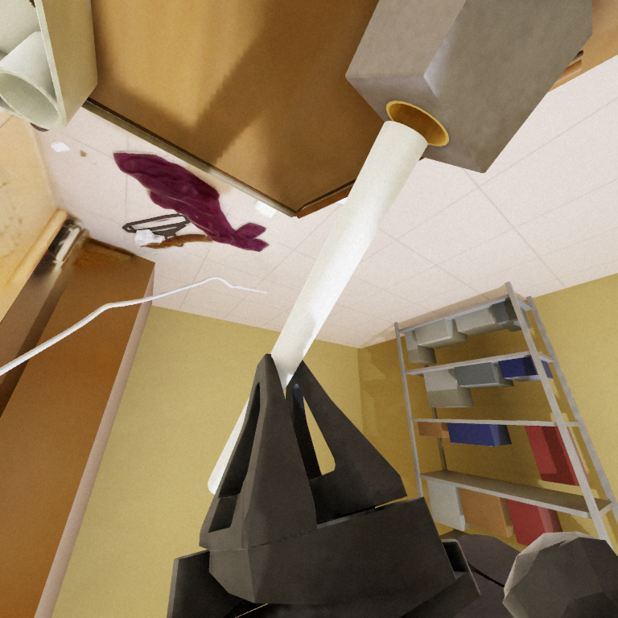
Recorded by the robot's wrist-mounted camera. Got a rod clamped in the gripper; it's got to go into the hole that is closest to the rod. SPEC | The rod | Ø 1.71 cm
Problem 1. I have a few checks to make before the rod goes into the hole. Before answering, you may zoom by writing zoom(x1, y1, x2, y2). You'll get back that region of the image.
zoom(280, 40, 530, 290)
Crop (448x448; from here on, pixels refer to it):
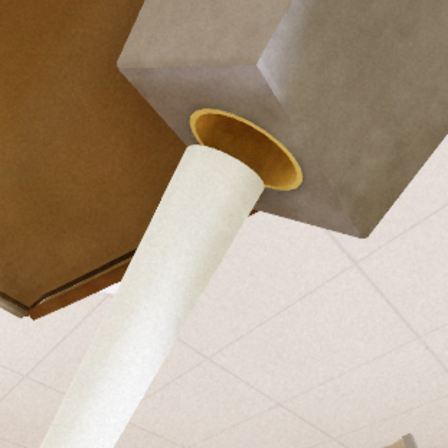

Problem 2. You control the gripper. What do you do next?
Swing the rod's back end 3° left, pivoting on its leading end. Move the rod 4 mm to the near side. Then push it straight in.

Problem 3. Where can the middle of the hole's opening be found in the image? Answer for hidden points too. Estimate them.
(244, 152)

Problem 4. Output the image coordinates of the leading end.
(224, 169)

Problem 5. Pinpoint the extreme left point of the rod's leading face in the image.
(186, 149)

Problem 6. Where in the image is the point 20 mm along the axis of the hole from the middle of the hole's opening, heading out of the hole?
(180, 259)

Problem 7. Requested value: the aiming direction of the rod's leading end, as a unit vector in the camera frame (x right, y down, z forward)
[0.42, -0.79, -0.44]

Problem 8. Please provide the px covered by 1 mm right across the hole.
5.3

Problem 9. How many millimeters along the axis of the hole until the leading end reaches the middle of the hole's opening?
3 mm

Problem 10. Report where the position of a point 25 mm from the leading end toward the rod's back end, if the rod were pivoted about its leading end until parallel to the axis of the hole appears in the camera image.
(152, 291)

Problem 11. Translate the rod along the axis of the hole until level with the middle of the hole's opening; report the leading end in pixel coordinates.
(233, 154)

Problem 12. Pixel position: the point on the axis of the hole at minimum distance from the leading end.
(235, 168)
